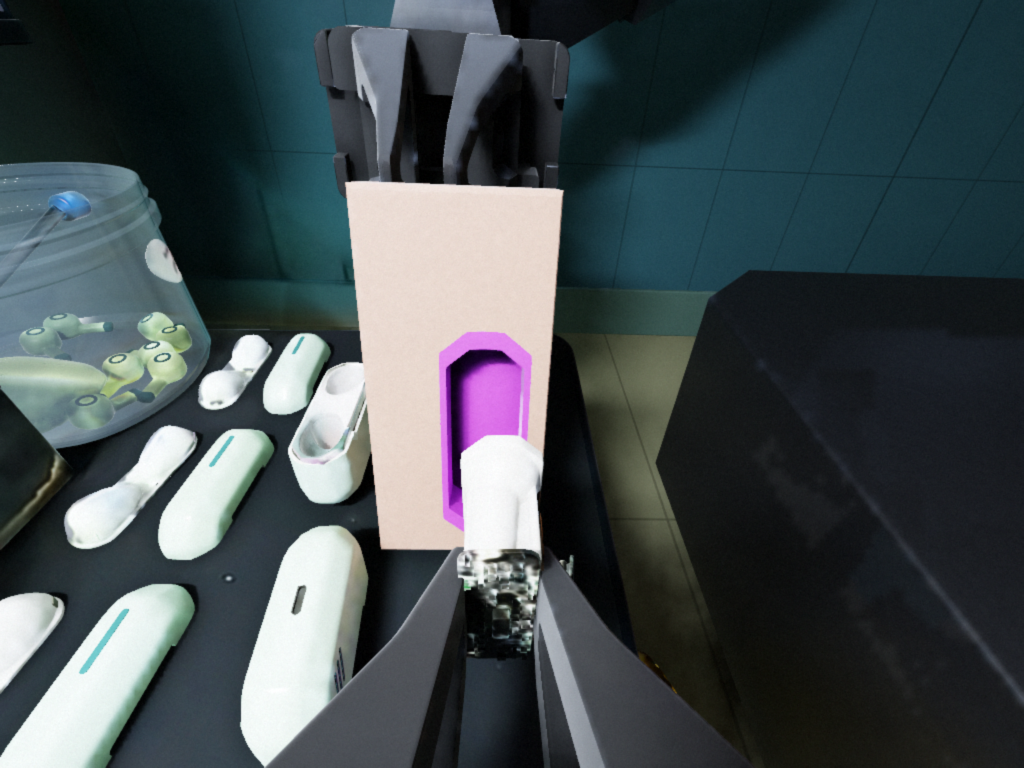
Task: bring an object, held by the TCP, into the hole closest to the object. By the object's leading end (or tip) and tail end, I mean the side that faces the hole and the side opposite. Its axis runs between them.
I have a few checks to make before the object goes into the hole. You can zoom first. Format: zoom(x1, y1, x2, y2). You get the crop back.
zoom(330, 280, 740, 690)
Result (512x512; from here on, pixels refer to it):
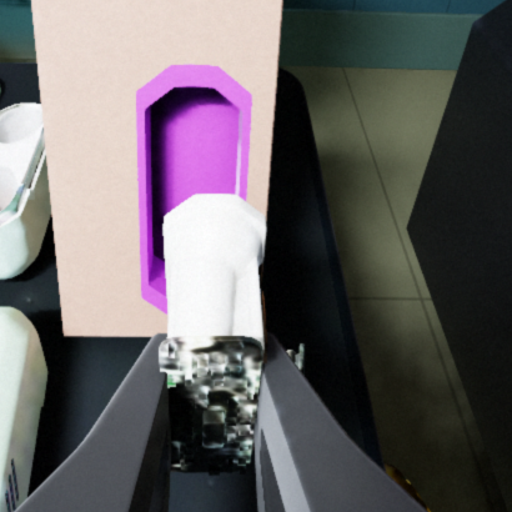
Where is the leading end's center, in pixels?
x=213, y=295
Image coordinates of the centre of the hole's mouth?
x=192, y=204
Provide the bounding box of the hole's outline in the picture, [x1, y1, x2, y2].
[144, 86, 242, 303]
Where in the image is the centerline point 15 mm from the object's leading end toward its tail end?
x=213, y=368
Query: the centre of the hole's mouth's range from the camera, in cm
14.5 cm
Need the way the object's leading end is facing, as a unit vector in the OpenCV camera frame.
[-0.02, -0.62, 0.78]
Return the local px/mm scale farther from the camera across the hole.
3.5
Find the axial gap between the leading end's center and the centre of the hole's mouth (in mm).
33.2
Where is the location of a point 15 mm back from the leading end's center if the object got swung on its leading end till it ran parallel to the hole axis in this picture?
x=213, y=354
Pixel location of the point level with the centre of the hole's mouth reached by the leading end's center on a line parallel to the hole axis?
x=212, y=205
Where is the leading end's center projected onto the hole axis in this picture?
x=188, y=293
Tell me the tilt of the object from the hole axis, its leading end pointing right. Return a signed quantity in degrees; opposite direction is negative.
0
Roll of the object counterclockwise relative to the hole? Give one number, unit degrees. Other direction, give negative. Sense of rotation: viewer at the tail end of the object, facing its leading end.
+1
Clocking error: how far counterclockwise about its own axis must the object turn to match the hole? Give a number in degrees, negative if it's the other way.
-1
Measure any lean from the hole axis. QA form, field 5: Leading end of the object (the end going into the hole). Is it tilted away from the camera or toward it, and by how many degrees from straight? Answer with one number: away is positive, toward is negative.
-14°
